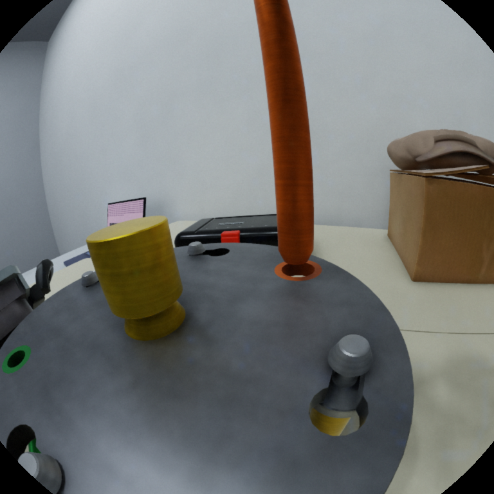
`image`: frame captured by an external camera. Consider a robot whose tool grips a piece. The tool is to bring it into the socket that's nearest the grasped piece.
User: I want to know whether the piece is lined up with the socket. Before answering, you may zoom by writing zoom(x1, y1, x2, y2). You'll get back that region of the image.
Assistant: zoom(210, 80, 450, 320)
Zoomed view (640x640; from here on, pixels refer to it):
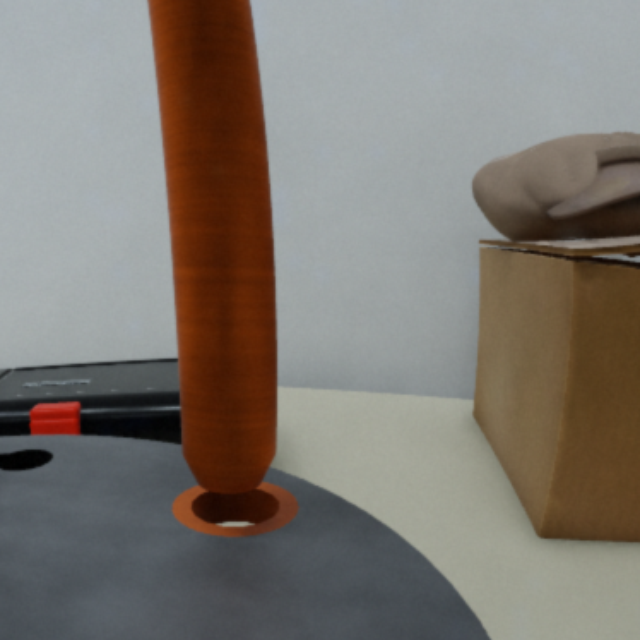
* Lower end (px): (229, 479)
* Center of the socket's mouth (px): (235, 505)
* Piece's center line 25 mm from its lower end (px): (224, 281)
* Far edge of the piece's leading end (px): (229, 465)
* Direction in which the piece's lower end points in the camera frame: [0.09, 0.94, 0.34]
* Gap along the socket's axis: 6.2 mm
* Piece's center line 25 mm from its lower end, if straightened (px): (221, 281)
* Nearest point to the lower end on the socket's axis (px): (234, 464)

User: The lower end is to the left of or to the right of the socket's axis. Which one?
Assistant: Left

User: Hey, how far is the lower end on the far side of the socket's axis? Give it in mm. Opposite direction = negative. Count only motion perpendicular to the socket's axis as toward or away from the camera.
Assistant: -5.1

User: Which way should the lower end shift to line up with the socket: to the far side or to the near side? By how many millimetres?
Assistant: 5.1 mm to the far side

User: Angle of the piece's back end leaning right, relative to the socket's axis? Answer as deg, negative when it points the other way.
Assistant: 1
